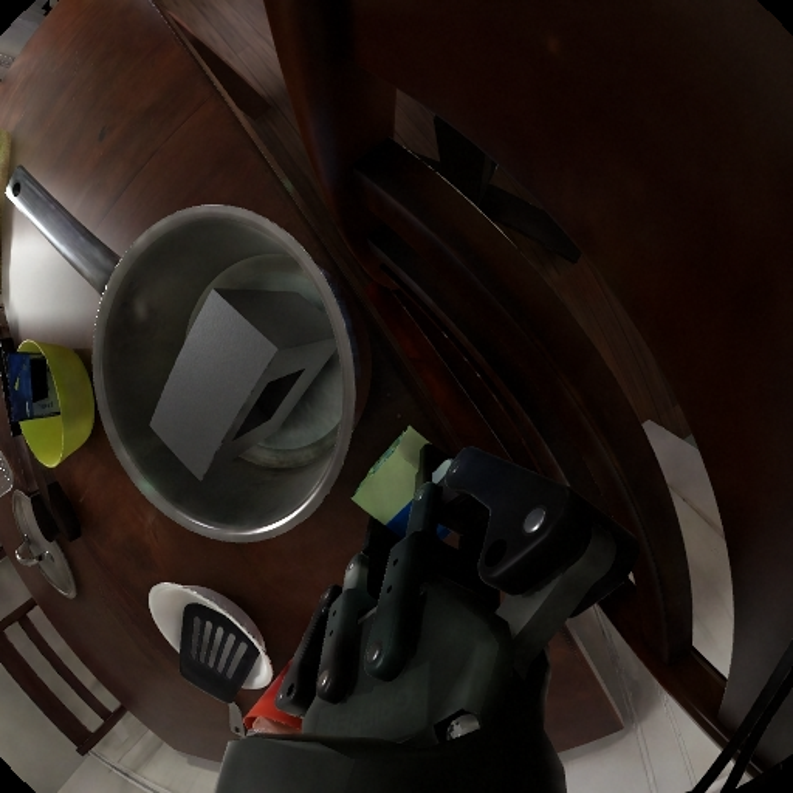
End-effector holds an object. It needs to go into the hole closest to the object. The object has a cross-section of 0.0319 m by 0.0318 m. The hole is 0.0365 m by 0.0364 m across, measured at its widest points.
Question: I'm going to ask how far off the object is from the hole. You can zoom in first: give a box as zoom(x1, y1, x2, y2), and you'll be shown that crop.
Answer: zoom(190, 260, 480, 550)
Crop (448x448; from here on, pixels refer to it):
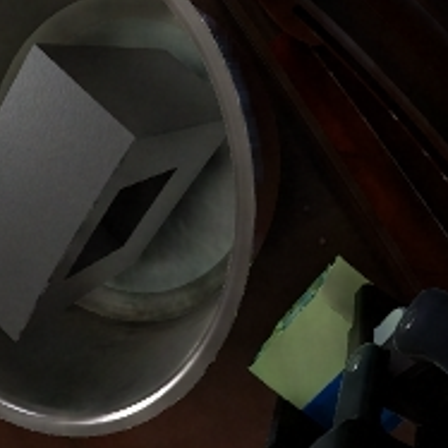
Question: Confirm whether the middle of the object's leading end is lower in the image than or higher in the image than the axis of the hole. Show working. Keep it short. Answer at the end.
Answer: Leading end at (294, 310), hole at (122, 221)
Gap along the axis ≈ 56.8 mm
Pushed straight in, it lands at (150, 183)
Its miss has a component of 47.1 px up in the image
Scale that way ≈ 3.31 px/mm
Offset = 47.1 / 3.31 = 14.2 mm
So: higher
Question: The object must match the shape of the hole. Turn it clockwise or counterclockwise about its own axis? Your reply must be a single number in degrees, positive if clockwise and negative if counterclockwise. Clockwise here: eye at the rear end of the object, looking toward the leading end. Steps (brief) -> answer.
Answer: Across its leading end, its midline runs from (264, 344) to (328, 273)
Matched to the hole, that would run from (263, 344) to (328, 272)
So it's rolled about 2° counterclockwise
So: +2
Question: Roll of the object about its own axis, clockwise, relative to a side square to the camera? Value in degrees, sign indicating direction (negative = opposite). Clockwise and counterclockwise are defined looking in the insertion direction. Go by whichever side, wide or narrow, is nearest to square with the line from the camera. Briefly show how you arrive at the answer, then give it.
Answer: Across its leading end, its midline runs from (264, 344) to (328, 273)
Square to the camera, that would run from (260, 351) to (329, 268)
So it's rolled about 29° counterclockwise
So: -29
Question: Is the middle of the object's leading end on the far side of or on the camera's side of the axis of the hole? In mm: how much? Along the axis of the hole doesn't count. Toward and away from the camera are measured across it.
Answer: Can't tell exactly from this view: somewhere between 13.0 mm to the camera's side and 0.0 mm. A closer look or another angle would help.
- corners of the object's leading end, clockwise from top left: (338, 254), (315, 295), (247, 369), (278, 321)
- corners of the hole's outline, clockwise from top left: (120, 189), (178, 166), (123, 246), (63, 281)
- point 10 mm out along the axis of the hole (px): (145, 243)
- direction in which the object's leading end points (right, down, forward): [-0.77, -0.64, 0.00]
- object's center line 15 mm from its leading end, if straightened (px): (333, 342)
